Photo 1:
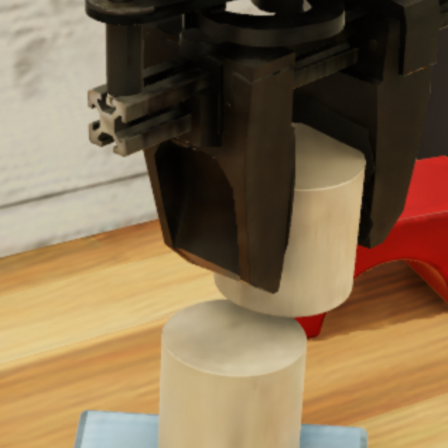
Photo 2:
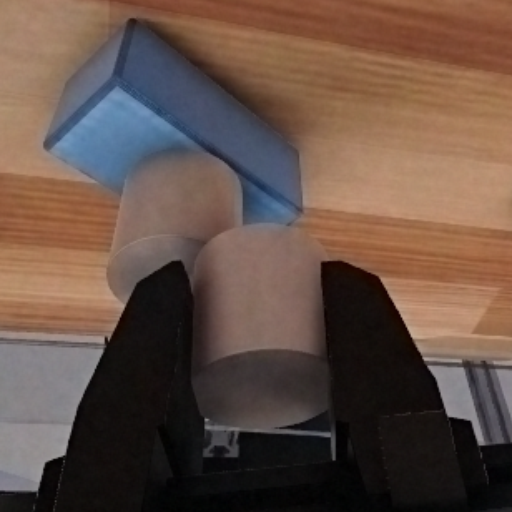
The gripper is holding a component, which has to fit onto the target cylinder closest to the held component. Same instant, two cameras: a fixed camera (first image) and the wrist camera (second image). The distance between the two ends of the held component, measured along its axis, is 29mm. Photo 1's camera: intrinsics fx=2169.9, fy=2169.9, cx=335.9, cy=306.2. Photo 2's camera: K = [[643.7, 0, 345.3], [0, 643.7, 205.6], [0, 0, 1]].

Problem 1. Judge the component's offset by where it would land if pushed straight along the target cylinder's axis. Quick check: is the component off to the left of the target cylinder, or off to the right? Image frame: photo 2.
It's off to the right.
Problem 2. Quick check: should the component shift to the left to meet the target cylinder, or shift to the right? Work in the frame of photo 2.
It should shift to the left.
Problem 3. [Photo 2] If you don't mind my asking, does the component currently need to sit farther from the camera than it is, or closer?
farther
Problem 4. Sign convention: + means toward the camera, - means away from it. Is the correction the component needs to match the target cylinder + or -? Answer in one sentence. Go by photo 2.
The correction is -.
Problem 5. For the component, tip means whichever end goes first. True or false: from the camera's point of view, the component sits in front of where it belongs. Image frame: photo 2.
True
